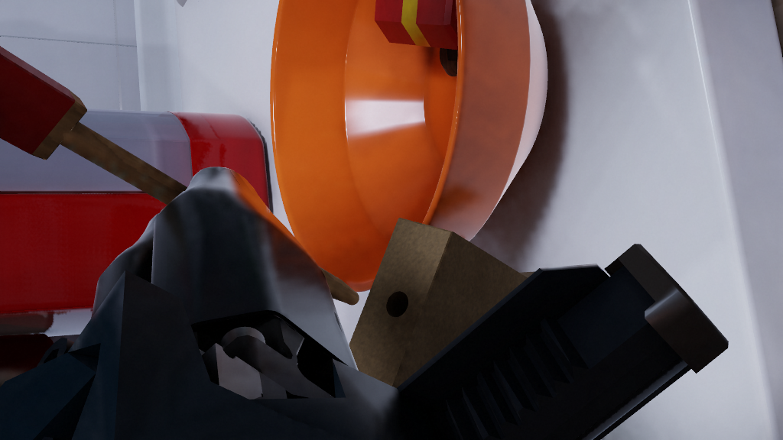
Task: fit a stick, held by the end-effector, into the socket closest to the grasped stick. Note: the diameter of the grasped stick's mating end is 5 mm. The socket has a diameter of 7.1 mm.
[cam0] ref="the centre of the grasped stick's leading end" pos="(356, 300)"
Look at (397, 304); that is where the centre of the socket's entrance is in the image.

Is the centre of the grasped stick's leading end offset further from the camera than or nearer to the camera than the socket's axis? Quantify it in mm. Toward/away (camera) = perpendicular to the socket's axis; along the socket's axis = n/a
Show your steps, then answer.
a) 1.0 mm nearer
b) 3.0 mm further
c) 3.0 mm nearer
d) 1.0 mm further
Leading end at (356, 300), socket at (397, 304)
Gap along the axis ≈ 17.1 mm
Pushed straight in, it lands at (394, 317)
Its miss has a component of 3.0 px nearer to the camera
Scale that way ≈ 2.95 px/mm
Offset = 3.0 / 2.95 = 1.0 mm
=> a
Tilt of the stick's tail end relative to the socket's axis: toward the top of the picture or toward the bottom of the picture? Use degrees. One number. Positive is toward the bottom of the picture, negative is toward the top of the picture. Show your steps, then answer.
Leading end at (356, 300)
50 mm back along its center line: (217, 219)
If it were straight, that would be at (209, 237)
The difference has a component of 20.0 px toward the top of the picture
At about 4.87 px/mm, that's 20.0 / 4.87 = 4.1 mm
Its tail end leans asin(4.1 / 50) = 5° that way, so its leading end points toward the bottom of the picture
=> -5
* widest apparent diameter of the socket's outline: 27 px
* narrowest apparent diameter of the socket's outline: 21 px
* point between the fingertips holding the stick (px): (199, 206)
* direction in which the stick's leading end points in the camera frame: [0.54, 0.41, 0.73]
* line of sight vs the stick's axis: 42°
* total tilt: 5°
